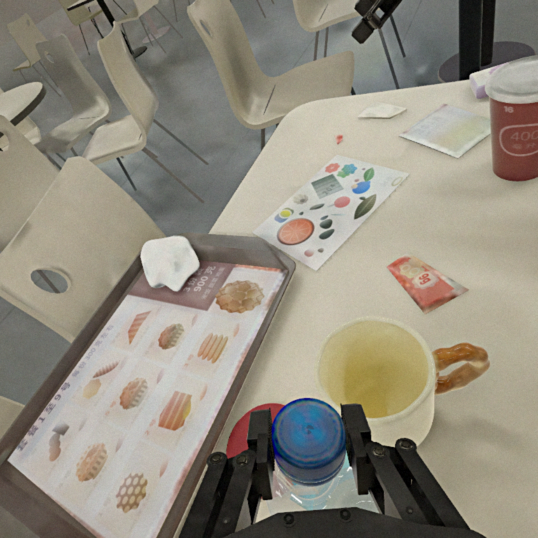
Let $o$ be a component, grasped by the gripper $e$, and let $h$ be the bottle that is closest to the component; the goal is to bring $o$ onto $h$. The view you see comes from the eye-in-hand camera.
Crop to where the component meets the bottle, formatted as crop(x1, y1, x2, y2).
crop(240, 380, 380, 520)
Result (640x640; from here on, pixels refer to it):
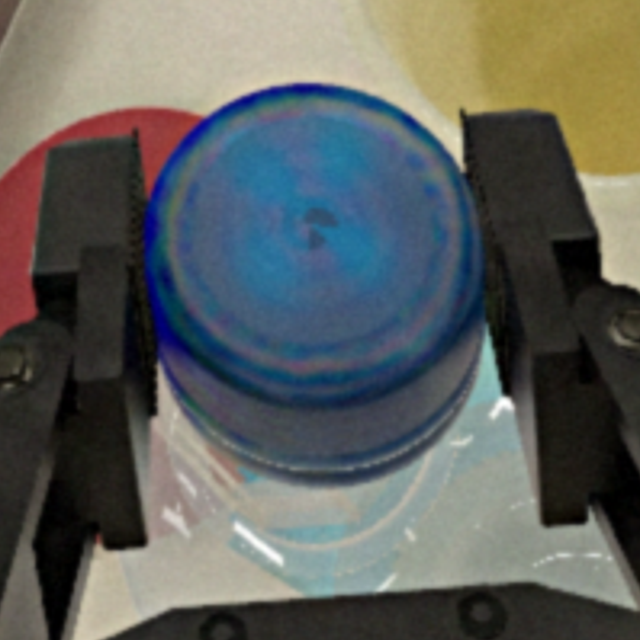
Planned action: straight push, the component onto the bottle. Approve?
Not yet. Tilt the component's rear end 14° left and 10° toward the bottom of the picture, pivoting on its leading end. Move the component 8.0 mm left. Then slide it straight on.
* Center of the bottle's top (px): (267, 361)
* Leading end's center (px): (316, 318)
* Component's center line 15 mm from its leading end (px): (311, 236)
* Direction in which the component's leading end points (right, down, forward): [0.10, 0.78, 0.62]
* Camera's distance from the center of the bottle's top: 20.0 cm
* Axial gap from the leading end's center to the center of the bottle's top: 10.3 mm
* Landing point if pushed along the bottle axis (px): (344, 349)
